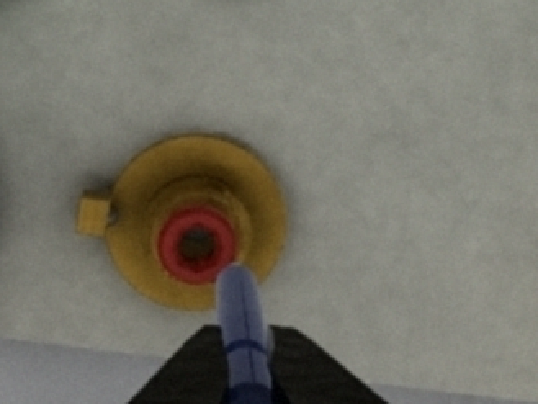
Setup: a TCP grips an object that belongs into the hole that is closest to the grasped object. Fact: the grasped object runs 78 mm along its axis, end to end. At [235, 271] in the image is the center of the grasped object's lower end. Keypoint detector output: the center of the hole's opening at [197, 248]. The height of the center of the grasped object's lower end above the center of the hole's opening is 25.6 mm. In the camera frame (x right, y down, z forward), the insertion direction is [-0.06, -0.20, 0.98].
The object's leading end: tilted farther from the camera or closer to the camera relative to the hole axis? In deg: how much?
farther, 5 degrees
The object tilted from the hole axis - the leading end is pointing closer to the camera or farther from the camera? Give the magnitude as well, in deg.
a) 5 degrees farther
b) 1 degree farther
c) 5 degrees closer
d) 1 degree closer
a
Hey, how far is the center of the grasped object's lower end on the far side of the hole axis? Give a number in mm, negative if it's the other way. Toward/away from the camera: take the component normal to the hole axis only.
-2
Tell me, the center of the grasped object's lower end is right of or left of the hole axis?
right
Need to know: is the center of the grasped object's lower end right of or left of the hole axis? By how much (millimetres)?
right, 7 mm
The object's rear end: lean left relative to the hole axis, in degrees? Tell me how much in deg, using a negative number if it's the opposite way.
1
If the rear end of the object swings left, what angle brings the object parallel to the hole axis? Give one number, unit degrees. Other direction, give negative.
-1
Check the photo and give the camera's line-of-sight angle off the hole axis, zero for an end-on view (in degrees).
16 degrees
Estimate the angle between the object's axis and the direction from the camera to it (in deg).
13 degrees
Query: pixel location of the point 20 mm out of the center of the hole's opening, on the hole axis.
[198, 275]
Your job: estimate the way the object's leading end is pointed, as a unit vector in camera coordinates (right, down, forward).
[-0.04, -0.12, 0.99]
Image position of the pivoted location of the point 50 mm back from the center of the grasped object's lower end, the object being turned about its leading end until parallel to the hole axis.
[251, 372]
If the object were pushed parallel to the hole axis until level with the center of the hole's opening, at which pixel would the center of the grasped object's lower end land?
[229, 236]
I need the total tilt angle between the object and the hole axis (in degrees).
5 degrees
